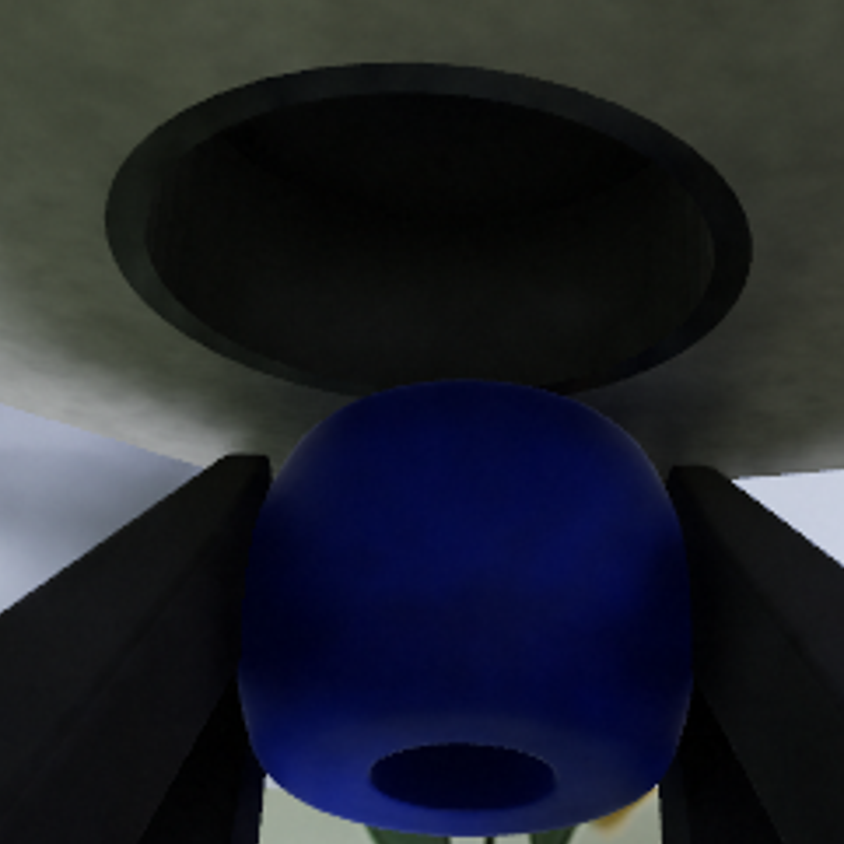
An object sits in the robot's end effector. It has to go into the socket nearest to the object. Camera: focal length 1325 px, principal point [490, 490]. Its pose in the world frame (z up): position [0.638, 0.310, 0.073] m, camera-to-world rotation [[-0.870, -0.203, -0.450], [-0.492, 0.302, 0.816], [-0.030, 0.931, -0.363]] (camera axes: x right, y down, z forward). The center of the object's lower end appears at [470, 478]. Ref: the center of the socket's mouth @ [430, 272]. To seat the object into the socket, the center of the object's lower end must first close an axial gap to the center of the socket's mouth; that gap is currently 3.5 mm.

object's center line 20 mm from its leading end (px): [463, 761]
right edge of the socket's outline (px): [708, 285]
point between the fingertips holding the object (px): [468, 536]
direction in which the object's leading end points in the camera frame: [0.01, -0.84, 0.54]
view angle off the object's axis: 56.8 deg
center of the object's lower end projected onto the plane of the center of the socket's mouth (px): [472, 430]
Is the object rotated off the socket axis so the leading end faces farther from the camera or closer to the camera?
farther
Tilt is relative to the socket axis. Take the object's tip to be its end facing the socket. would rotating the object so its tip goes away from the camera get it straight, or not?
no
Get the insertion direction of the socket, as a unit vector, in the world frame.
[0.00, 0.00, -1.00]
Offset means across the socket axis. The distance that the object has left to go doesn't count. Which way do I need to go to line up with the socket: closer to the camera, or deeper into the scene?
Closer to the camera.
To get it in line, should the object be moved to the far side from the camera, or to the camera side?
To the camera side, 21 mm.
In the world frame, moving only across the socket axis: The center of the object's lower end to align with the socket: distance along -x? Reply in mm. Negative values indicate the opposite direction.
-12
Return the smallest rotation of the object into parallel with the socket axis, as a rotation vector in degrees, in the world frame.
[-10, -5, 0]
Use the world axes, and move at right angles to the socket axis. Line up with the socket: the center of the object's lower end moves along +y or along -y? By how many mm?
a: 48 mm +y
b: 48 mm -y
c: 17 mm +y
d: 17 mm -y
d
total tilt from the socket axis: 11.5 deg
